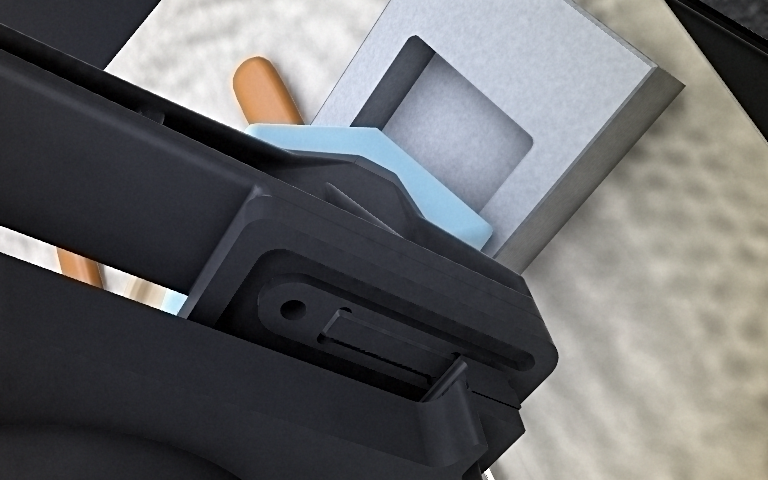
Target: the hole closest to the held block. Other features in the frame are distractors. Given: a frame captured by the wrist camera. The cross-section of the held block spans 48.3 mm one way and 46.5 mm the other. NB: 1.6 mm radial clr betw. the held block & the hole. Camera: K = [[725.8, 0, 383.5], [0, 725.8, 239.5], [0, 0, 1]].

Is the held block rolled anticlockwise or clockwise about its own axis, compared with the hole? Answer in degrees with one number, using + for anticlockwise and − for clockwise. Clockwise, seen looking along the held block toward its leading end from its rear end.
+2.4

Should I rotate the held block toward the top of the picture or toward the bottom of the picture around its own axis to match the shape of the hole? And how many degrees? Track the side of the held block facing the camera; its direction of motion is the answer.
Down, 2.4°
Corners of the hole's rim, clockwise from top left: x=412, y=31, x=537, y=141, x=429, y=275, x=324, y=163
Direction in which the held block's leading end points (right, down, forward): [0.52, -0.11, 0.85]
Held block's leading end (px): x=393, y=237
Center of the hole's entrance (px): x=420, y=153
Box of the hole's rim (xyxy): [324, 31, 537, 275]
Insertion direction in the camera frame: [0.55, -0.03, 0.83]
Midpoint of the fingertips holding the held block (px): x=320, y=242

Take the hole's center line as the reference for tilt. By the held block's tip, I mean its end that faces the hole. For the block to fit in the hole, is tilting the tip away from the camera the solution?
No

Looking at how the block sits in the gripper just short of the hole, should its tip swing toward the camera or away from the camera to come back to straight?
Its tip should swing 2.3° toward the camera.

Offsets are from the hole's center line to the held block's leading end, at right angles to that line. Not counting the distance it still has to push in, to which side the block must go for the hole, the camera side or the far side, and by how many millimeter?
To the camera side, 6.6 mm.

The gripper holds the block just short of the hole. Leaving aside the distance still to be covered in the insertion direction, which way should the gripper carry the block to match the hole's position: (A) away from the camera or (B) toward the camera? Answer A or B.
B
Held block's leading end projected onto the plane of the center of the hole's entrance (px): x=398, y=236

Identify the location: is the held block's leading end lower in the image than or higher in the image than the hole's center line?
Lower
